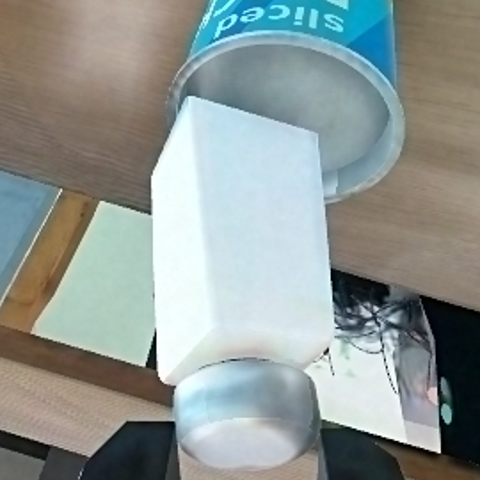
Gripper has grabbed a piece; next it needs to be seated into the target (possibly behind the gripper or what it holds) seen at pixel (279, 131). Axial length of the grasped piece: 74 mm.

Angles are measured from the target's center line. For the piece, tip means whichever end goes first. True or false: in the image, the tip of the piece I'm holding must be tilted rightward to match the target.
True
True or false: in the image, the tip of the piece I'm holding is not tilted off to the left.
False
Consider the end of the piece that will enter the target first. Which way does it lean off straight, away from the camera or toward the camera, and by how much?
Away from the camera, 4°
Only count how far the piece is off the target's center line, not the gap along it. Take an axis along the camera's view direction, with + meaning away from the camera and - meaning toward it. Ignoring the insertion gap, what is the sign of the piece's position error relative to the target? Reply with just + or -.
+
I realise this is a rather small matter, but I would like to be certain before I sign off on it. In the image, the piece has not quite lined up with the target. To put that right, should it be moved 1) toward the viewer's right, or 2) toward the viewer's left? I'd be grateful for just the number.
1
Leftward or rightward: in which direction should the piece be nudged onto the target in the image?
Rightward
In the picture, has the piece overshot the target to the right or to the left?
It has overshot to the left.
